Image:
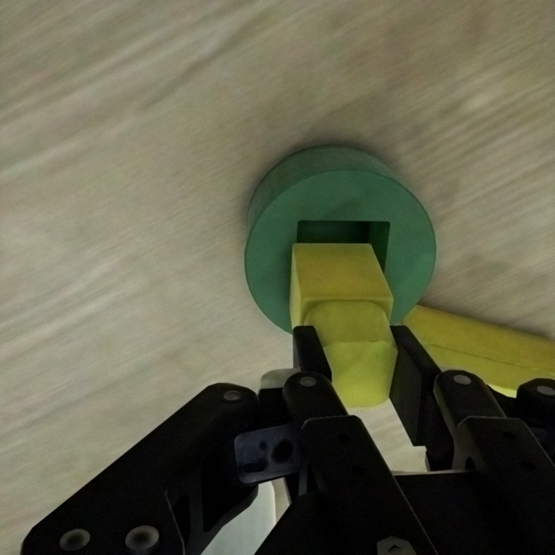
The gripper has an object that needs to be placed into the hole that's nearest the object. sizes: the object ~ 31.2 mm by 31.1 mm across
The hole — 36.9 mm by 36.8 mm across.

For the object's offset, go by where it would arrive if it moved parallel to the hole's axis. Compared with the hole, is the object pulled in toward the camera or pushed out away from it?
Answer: Pushed out
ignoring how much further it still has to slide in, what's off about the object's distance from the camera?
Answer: it's too far
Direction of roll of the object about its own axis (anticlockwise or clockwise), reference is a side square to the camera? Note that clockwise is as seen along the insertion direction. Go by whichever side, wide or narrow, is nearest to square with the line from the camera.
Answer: clockwise
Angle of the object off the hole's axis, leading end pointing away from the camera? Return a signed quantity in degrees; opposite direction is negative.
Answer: -6
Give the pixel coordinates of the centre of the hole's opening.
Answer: (340,263)
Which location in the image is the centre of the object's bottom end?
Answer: (328,276)
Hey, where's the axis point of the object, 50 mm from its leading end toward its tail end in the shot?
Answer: (349,358)
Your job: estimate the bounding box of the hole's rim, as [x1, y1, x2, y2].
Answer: [293, 220, 390, 303]
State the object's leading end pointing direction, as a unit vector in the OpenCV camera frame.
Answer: [-0.05, -0.53, 0.84]
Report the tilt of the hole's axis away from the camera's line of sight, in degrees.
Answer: 26 degrees
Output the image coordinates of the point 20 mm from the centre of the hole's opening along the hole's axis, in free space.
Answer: (348,285)
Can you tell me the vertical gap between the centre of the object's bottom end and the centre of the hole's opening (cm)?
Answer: 0.3 cm
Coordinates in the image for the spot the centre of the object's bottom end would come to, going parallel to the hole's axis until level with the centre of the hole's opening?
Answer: (328,273)
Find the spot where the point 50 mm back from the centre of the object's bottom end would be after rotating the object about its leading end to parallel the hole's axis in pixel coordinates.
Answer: (348,345)
